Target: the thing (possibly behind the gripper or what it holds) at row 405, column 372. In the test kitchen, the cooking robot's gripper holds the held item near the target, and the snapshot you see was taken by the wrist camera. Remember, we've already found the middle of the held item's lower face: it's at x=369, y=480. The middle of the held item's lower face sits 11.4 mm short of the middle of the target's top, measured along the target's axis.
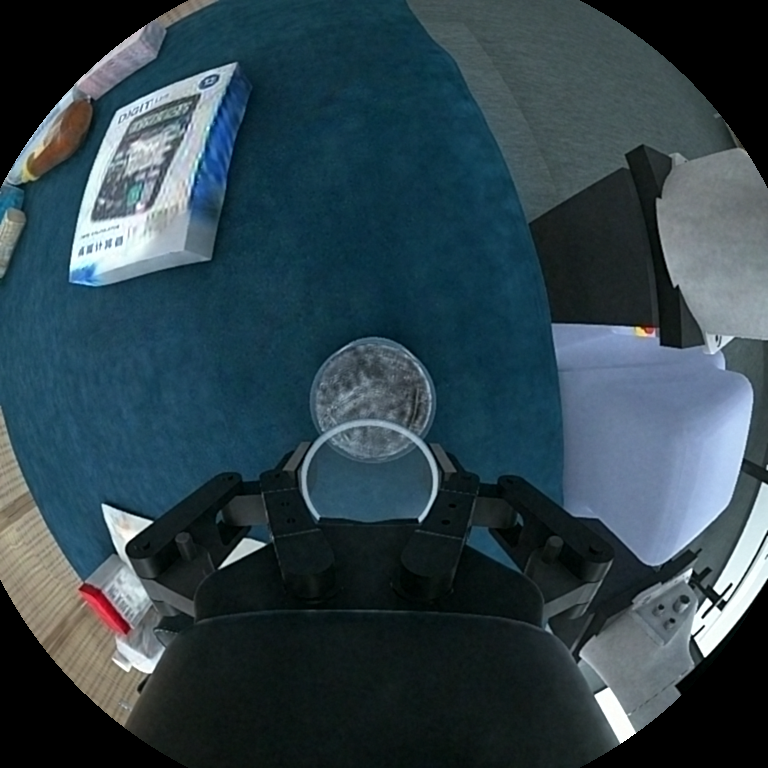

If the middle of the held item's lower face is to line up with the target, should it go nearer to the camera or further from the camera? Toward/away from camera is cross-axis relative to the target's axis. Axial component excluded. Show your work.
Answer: Leading end at x=369, y=480, target at x=372, y=405
Gap along the axis ≈ 11.4 mm
Pushed straight on, it lands at x=370, y=468
Its miss has a component of 63.0 px further from the camera
Scale that way ≈ 2.0 px/mm
Offset = 63.0 / 2.0 = 31.5 mm
Final answer: Nearer
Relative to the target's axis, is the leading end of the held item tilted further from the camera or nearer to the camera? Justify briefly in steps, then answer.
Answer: Leading end at x=369, y=480
10 mm back along its center line: x=369, y=490
If it were straight, that would be at x=369, y=491
The difference has a component of 1.6 px nearer to the camera
At about 2.01 px/mm, that's 1.6 / 2.01 = 0.8 mm
Its rear end leans asin(0.8 / 10) = 5° that way, so its leading end points further from the camera
Final answer: Further
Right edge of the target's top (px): x=436, y=409
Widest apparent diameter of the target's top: 128 px
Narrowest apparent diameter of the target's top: 122 px
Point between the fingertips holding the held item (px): x=370, y=462
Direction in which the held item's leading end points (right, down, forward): [-0.03, -0.11, 0.99]
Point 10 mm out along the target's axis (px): x=372, y=411
